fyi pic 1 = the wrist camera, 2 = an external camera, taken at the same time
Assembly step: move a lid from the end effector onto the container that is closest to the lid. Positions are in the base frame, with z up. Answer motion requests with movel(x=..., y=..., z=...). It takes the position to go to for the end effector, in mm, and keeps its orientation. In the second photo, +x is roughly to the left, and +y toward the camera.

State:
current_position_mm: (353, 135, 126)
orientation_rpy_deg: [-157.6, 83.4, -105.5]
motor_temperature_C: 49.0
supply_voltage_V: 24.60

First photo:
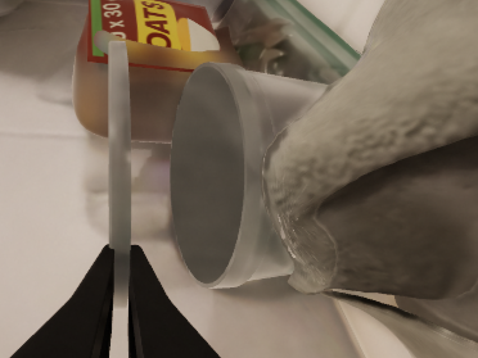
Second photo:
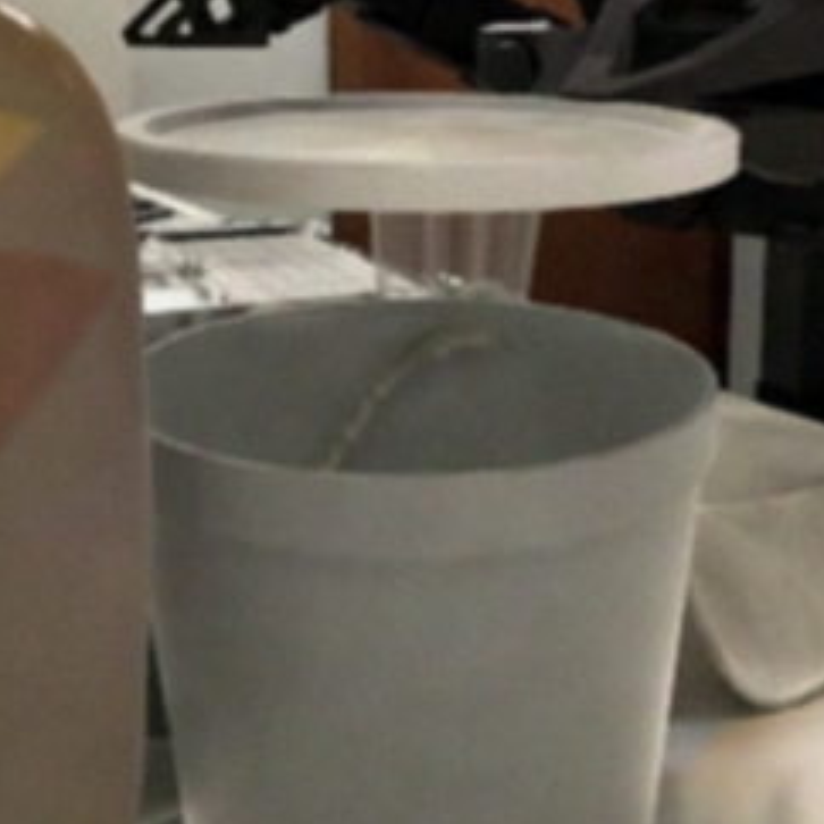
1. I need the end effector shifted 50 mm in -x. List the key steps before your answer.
Now at (353, 135, 126)
Move by (-50, 0, 0)
x: 353 - 50 = 303
y: 135 + 0 = 135
z: 126 + 0 = 126
So: movel(x=303, y=135, z=126)
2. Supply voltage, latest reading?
24.60 V
